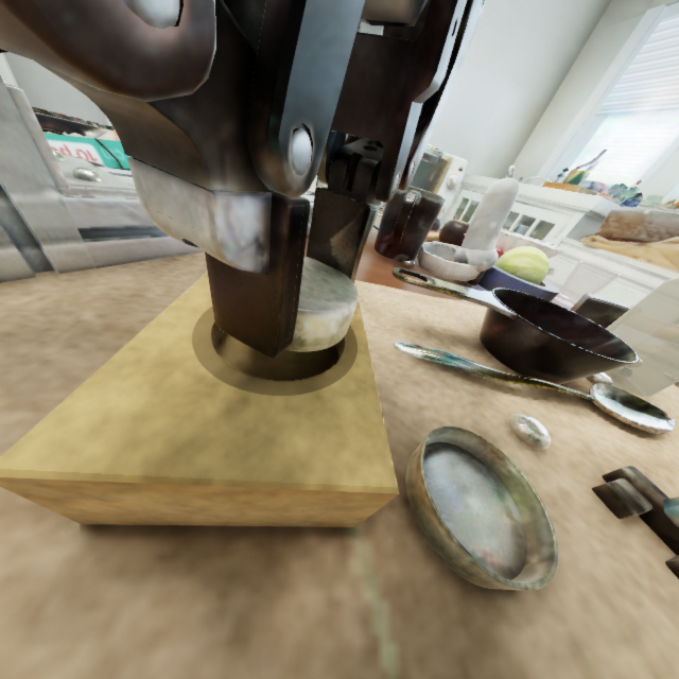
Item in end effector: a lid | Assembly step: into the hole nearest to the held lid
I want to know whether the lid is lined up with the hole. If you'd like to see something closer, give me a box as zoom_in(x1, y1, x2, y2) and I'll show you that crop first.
zoom_in(100, 230, 390, 520)
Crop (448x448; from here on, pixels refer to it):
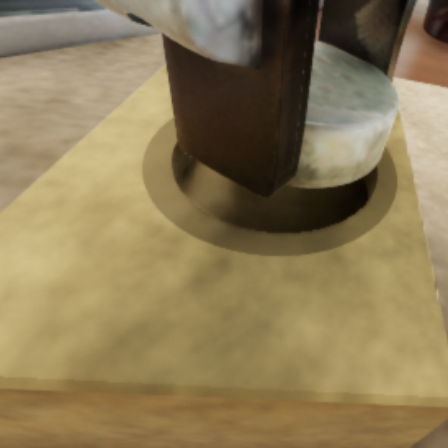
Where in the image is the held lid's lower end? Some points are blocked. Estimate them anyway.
(301, 132)
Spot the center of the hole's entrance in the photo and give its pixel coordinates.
(283, 154)
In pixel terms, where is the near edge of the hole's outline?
(271, 232)
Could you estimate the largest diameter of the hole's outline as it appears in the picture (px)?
207
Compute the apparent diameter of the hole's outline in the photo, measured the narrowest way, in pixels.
129
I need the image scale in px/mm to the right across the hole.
4.4
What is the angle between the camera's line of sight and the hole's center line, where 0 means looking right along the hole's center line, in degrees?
51.7
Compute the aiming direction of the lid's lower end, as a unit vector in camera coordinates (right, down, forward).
[-0.26, 0.76, 0.60]
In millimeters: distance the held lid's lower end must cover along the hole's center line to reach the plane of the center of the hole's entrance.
3.1 mm
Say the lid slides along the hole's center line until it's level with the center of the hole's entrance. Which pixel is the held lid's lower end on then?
(300, 142)
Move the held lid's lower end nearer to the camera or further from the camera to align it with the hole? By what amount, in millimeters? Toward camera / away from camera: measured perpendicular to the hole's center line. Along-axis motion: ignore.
5.7 mm nearer
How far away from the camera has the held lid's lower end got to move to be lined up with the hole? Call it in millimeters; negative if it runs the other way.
-5.7
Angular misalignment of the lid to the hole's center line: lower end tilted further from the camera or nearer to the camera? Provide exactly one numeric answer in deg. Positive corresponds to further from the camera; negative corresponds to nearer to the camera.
-0.4
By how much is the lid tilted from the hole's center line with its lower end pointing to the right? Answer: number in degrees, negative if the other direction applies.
-1.1
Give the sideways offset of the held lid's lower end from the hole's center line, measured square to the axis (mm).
6.7
